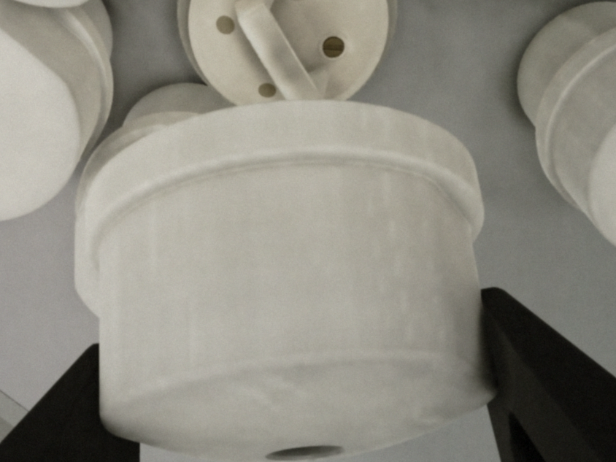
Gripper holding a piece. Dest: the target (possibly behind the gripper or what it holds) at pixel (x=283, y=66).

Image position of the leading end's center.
(281, 207)
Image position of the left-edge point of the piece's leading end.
(92, 226)
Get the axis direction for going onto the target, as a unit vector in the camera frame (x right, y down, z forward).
[-0.02, -0.49, 0.87]
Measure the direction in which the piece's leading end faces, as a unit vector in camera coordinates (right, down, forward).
[-0.08, -0.88, 0.47]
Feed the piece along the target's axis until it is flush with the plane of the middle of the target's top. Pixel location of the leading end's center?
(272, 68)
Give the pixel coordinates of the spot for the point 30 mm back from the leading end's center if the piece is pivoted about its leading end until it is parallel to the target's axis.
(292, 364)
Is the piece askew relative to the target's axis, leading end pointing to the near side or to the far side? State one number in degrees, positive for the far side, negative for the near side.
-33
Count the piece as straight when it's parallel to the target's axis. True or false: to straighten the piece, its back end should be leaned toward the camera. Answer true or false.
true
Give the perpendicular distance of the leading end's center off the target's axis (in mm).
2.1 mm
